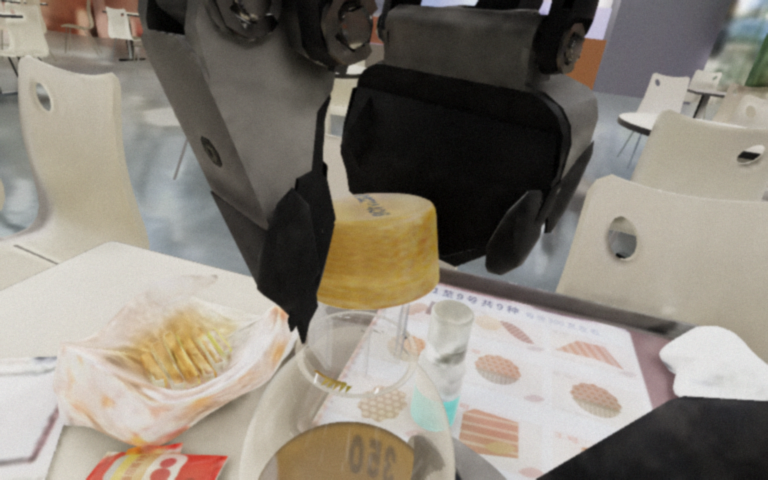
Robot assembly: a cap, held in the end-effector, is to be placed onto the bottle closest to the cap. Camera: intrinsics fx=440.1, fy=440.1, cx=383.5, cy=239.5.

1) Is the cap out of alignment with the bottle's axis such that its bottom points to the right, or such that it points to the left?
right
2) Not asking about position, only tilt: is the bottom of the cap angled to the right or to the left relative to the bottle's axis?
right
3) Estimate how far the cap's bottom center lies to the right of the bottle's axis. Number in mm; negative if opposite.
2
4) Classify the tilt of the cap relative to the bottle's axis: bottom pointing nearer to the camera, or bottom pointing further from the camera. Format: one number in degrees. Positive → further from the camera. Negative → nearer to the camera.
-10
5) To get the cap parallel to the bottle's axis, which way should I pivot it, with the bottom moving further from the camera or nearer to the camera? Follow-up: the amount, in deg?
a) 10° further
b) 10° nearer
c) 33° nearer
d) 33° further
a
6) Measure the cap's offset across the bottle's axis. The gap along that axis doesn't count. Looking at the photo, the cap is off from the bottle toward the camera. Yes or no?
Yes
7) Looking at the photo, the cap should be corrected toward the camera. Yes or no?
No
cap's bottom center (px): [373, 281]
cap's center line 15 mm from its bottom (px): [368, 215]
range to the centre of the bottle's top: 10.3 cm
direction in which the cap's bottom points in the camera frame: [0.06, 0.95, 0.30]
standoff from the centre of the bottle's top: 6 mm
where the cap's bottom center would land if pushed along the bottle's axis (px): [371, 303]
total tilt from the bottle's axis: 13°
